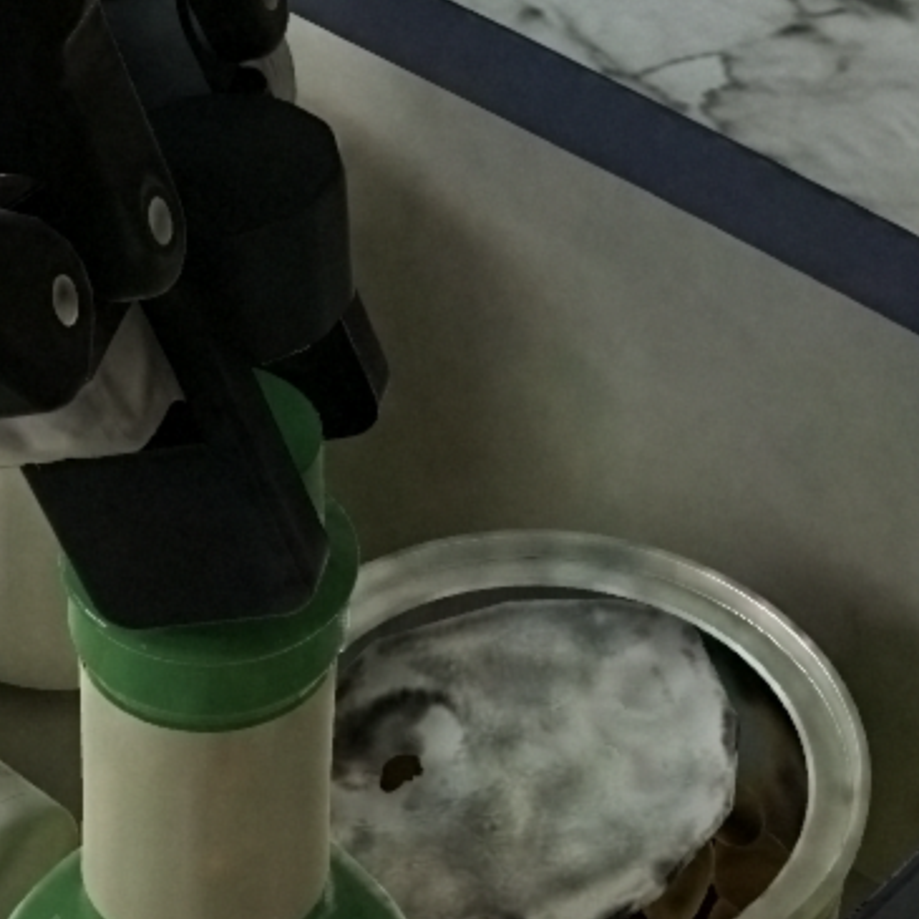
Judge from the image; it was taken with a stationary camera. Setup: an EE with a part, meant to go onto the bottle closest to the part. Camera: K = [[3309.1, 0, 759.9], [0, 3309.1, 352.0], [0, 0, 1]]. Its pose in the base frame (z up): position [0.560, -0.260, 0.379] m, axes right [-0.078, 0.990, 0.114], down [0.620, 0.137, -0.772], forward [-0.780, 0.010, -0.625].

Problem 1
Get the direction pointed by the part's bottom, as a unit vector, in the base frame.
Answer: [0.00, 0.11, -0.99]
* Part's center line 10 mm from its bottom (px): (217,205)
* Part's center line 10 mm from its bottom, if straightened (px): (229,206)
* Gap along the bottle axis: 14.6 mm
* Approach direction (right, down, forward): [-0.11, 0.77, 0.63]

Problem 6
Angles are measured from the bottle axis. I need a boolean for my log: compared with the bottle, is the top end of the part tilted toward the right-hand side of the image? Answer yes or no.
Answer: no

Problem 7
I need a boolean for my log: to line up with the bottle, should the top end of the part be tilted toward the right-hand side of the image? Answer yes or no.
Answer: yes

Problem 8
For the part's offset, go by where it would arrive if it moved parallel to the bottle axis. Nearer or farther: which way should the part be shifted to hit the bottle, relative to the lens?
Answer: Nearer

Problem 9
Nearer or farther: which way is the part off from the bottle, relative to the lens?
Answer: Farther

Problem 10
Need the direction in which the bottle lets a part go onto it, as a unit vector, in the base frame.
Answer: [0.00, 0.00, -1.00]
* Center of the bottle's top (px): (212,430)
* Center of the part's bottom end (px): (227,296)

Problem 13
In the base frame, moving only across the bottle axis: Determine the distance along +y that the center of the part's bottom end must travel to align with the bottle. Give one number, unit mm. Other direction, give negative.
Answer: -0.9
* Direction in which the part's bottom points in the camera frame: [-0.01, 0.78, 0.62]

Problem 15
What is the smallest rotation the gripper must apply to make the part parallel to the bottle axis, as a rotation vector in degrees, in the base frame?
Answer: [-6, 0, 0]
